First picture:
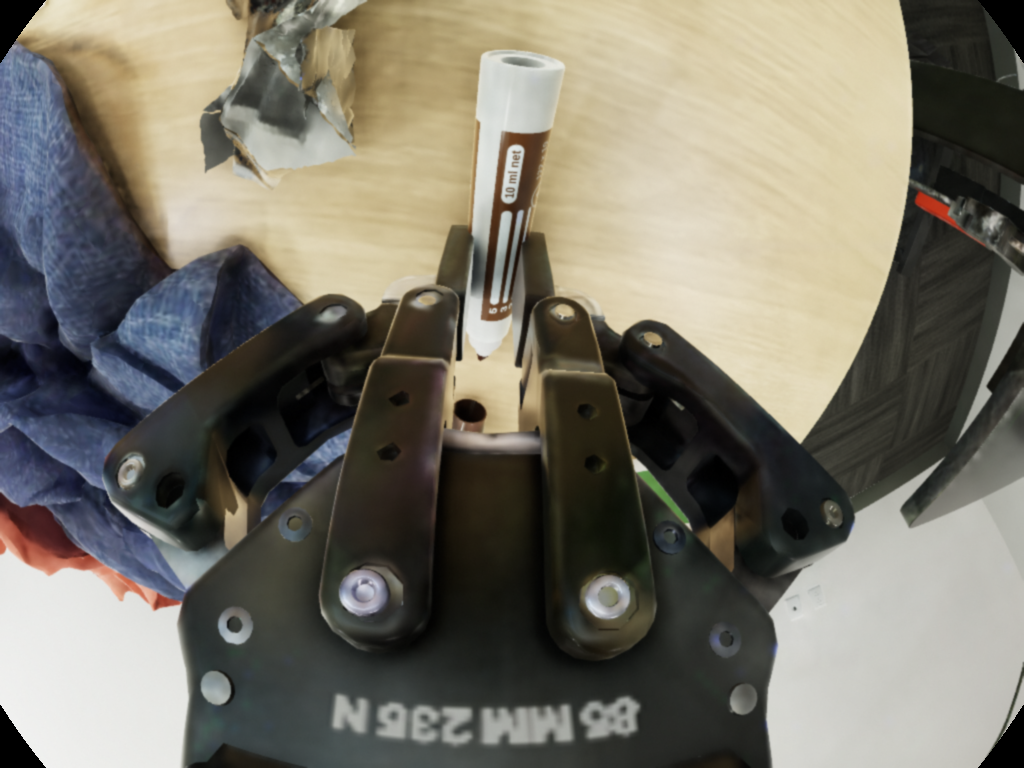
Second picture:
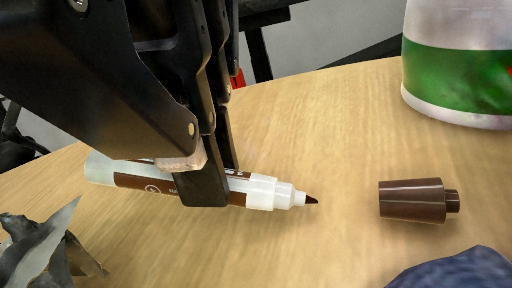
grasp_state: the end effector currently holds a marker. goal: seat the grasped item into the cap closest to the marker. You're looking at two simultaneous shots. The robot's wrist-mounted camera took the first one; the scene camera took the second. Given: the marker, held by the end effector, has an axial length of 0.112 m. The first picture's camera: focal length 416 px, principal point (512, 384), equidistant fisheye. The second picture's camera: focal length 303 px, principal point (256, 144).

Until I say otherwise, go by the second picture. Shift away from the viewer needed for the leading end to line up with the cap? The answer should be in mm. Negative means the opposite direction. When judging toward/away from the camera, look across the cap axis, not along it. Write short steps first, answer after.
The second picture: leading end at (318, 201), cap at (379, 199)
The first picture: leading end at (483, 358), cap at (469, 410)
Let g be the gap along the axis, d the offset away from the second picture's camera, and s the offset downward in the second picture
s ≈ 1.7 mm
In the second picture it looks 26.4 mm out along the axis: 1.0 g - 0.01 d = 26.4
In the first picture it looks 0.2 mm across the axis (right is positive): 0.63 d - 0.77 s = 0.2
Solving: g = 26.4 mm, d = 2.4 mm
Answer: -2.4

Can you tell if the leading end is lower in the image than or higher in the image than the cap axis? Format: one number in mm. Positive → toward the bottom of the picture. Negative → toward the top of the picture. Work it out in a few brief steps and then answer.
Leading end at (318, 201), cap at (379, 199)
Gap along the axis ≈ 26.4 mm
Pushed straight in, it lands at (379, 203)
Its miss has a component of 4.1 px toward the bottom of the picture
Scale that way ≈ 2.35 px/mm
Offset = 4.1 / 2.35 = 1.7 mm
Answer: 1.7

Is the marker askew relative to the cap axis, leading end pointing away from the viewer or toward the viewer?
Away

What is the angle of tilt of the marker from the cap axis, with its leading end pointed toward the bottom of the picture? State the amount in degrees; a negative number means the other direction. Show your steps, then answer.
Leading end at (318, 201)
50 mm back along its center line: (215, 184)
If it were straight, that would be at (224, 199)
The difference has a component of 13.4 px toward the top of the picture
At about 1.99 px/mm, that's 13.4 / 1.99 = 6.7 mm
Its rear end leans asin(6.7 / 50) = 8° that way, so its leading end points toward the bottom of the picture
Answer: 8
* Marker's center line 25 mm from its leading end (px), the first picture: (488, 317)
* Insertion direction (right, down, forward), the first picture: [-0.25, 0.75, 0.62]
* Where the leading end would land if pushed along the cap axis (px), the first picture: (471, 406)

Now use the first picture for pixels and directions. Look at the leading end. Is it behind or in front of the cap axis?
Behind

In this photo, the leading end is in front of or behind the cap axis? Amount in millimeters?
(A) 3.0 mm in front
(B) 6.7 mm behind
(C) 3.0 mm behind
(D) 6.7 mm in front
C

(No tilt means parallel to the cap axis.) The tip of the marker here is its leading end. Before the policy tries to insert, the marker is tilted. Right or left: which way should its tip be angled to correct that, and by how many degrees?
Left, 5 degrees

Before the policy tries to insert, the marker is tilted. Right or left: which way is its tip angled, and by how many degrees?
Right, 5 degrees
